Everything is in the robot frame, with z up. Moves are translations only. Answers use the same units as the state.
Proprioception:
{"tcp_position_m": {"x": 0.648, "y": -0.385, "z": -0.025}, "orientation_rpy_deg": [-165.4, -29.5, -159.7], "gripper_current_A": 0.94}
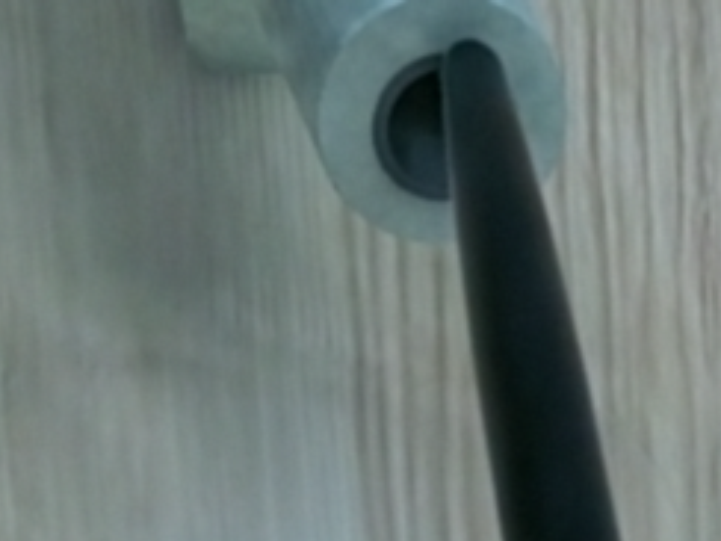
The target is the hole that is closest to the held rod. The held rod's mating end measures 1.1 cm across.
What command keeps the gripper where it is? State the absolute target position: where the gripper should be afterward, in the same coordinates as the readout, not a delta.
{"x": 0.648, "y": -0.385, "z": -0.025}
